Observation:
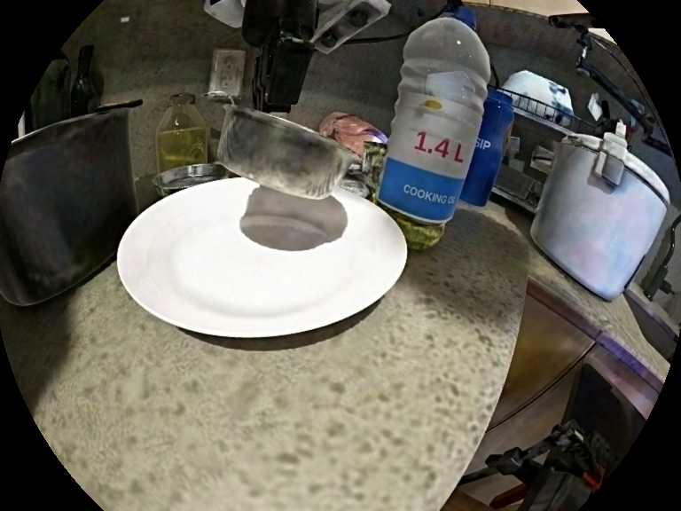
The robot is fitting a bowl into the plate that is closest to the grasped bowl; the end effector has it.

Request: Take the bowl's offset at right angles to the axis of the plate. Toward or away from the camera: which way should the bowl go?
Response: Toward the camera
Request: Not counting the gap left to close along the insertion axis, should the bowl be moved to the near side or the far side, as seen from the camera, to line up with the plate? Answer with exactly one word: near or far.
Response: near
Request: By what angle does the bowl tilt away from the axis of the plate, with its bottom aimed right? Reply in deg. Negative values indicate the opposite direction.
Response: -18
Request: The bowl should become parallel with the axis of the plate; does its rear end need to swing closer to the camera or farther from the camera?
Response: closer
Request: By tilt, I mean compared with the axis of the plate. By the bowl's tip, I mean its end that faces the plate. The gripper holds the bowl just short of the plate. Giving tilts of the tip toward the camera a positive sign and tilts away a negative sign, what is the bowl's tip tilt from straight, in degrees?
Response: +7°
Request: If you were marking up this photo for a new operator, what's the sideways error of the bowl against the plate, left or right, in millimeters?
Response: Right, 8.4 mm
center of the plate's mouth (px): (260, 215)
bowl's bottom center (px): (271, 178)
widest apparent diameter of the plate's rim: 282 px
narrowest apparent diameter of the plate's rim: 152 px
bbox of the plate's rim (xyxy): [119, 177, 401, 329]
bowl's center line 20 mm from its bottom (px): (281, 154)
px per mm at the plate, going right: 1.2
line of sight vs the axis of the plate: 65°
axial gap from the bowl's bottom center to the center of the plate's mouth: 28.6 mm
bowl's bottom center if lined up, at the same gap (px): (260, 181)
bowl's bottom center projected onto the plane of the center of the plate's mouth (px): (270, 211)
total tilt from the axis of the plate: 19°
